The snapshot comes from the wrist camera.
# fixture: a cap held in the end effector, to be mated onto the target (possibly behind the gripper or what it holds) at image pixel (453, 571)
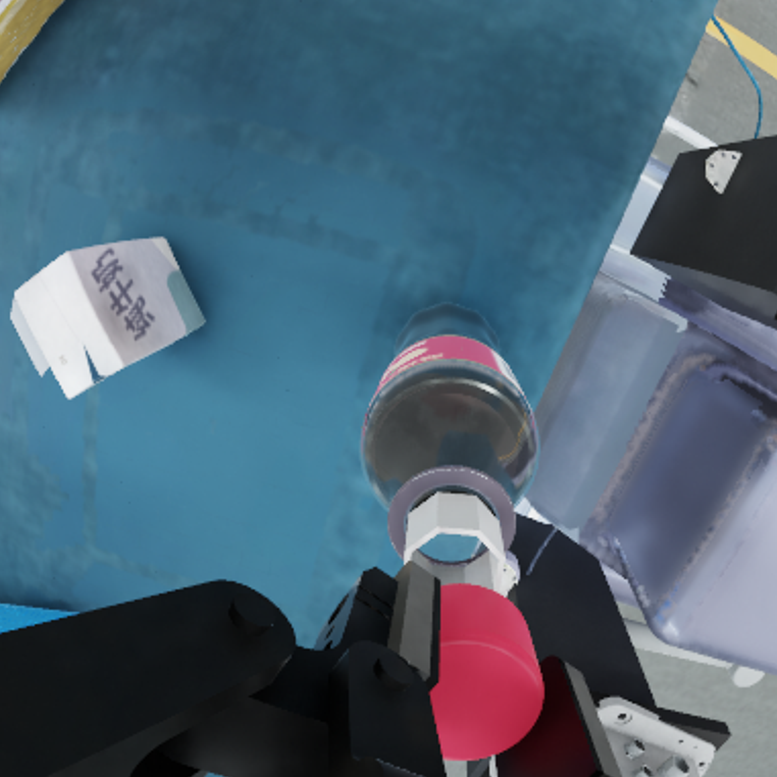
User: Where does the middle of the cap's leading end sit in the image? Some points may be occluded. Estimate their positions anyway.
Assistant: (459,647)

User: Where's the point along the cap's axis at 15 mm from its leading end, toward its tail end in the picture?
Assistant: (462,688)

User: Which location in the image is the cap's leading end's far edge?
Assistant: (461,704)

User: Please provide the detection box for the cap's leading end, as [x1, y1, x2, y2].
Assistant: [388, 583, 530, 704]

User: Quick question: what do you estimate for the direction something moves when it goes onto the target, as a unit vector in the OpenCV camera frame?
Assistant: [-0.05, -0.48, 0.88]

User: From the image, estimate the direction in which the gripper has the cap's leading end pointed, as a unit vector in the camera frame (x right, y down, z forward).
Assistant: [-0.06, -0.32, 0.95]

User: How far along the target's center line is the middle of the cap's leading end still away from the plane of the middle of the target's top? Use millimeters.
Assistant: 20 mm

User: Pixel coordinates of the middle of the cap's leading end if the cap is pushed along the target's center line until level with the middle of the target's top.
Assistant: (457,592)

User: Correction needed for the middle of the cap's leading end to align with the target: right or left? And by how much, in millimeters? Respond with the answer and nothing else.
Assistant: 1 mm left

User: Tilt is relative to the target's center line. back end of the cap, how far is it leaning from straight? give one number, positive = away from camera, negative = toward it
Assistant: -9.9°

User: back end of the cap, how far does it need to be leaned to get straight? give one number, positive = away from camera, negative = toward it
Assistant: +9.9°

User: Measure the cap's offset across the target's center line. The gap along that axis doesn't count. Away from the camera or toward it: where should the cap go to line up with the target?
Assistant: Toward it

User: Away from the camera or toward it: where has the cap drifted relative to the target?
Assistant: Away from it

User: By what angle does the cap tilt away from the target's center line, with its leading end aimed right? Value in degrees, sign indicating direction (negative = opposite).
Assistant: -0.7
